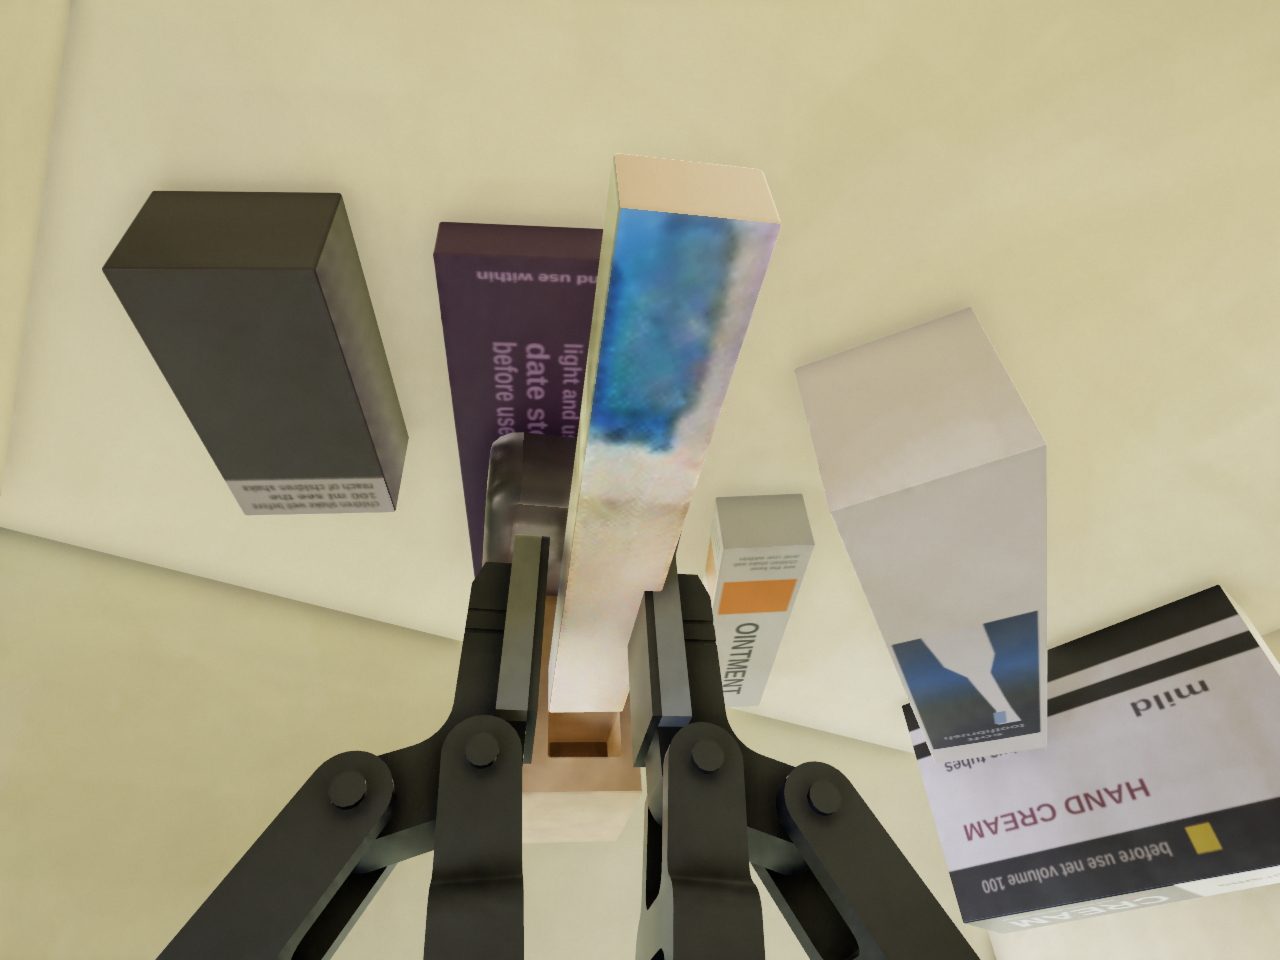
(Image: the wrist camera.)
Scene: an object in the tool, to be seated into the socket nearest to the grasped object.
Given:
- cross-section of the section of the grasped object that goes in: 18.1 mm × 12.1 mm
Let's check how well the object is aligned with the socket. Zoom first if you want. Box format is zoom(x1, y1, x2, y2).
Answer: zoom(440, 540, 680, 780)
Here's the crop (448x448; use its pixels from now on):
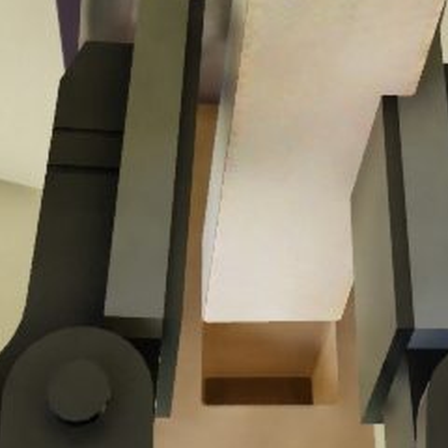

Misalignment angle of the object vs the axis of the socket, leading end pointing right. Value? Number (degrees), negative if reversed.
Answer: 0.8

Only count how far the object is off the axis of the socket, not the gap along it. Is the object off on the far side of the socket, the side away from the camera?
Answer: Yes

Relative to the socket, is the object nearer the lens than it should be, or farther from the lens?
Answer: Farther

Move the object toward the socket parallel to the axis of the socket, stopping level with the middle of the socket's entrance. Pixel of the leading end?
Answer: [258, 328]

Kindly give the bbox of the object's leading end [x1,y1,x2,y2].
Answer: [202, 236, 341, 324]

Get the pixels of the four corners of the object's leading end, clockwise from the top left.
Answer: [202, 237], [336, 236], [341, 322], [202, 324]

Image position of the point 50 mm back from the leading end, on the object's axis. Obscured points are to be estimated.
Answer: [317, 75]

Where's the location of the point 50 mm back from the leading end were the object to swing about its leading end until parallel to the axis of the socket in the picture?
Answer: [323, 79]

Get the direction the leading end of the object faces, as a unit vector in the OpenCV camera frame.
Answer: [-0.15, 0.64, 0.76]

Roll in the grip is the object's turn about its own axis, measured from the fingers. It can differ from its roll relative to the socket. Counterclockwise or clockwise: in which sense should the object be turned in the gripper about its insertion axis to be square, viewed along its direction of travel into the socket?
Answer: Clockwise

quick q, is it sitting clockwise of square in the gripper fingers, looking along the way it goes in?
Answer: no

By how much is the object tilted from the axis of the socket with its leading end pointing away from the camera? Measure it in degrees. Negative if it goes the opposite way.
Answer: -0.3

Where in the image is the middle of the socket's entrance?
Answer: [269, 358]

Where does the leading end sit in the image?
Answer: [271, 279]
